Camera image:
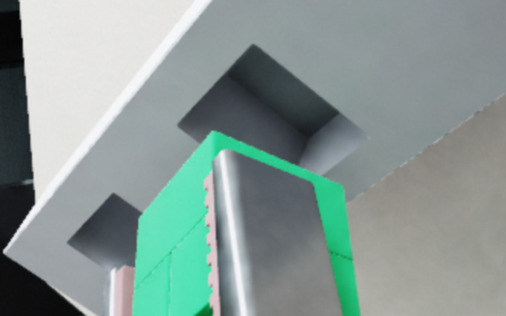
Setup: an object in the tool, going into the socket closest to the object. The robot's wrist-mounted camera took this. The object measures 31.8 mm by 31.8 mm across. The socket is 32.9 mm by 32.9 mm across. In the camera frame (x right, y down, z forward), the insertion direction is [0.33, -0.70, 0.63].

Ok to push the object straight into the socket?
Not yet. Tilt the object's tail end 19° left, pivoting on its leading end. Move the object 2.5 mm toward the camera. Then slide it straight in.
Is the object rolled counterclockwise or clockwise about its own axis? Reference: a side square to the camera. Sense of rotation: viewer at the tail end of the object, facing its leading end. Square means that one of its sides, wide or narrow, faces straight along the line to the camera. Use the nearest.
Clockwise
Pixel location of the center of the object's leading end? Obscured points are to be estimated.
(238, 202)
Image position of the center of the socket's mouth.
(269, 131)
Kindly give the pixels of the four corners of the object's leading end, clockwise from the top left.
(212, 129), (344, 185), (259, 262), (137, 218)
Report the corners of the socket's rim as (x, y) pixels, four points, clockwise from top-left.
(253, 42), (371, 137), (282, 205), (175, 125)
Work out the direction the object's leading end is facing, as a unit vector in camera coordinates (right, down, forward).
[0.00, -0.79, 0.62]
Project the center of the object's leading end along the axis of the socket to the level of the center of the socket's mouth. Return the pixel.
(266, 139)
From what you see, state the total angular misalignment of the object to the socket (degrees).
19
